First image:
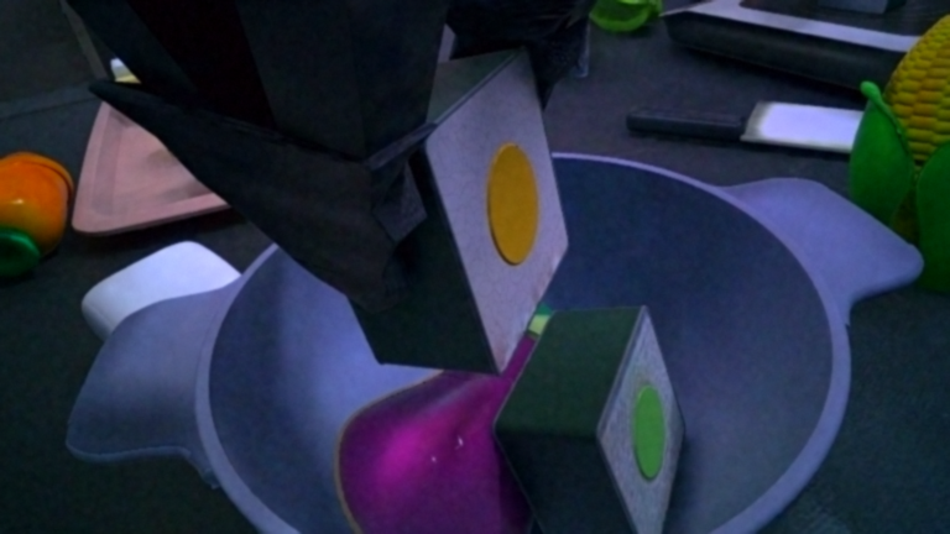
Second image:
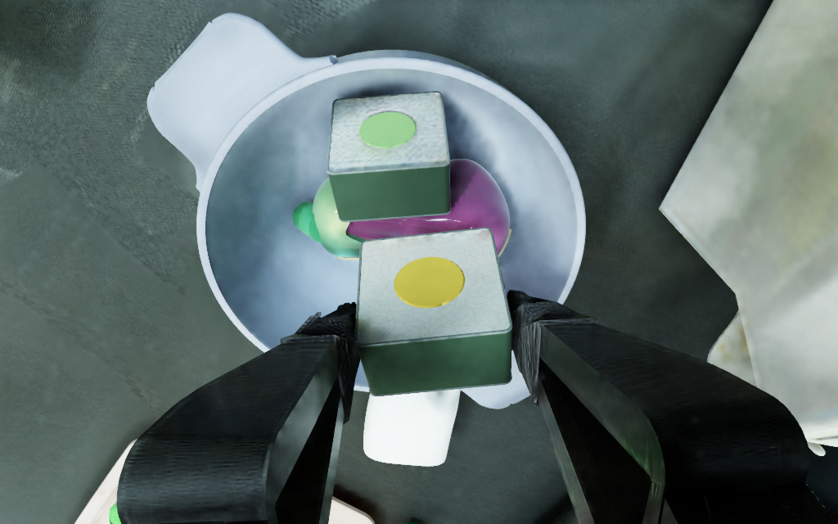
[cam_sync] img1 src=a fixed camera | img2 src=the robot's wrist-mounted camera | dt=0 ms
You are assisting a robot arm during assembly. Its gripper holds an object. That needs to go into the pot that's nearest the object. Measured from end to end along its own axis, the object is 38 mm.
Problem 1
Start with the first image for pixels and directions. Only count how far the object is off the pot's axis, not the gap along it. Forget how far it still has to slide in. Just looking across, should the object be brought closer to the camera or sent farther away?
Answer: farther away
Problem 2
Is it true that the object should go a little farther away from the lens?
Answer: Yes
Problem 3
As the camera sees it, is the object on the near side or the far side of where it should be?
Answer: the near side
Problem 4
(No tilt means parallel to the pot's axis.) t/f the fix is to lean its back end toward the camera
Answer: true
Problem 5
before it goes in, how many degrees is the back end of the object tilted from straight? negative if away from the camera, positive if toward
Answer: -5°
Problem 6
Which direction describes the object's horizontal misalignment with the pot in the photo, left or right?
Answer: Left
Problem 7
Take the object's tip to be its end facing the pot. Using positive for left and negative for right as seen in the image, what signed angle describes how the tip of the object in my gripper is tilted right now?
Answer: -9°
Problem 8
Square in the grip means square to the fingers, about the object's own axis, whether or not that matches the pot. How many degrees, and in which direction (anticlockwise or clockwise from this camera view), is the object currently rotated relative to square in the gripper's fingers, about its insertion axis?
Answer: 5°, anticlockwise
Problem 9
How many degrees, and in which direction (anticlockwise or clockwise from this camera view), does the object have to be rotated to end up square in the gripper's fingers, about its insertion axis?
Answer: 5°, clockwise
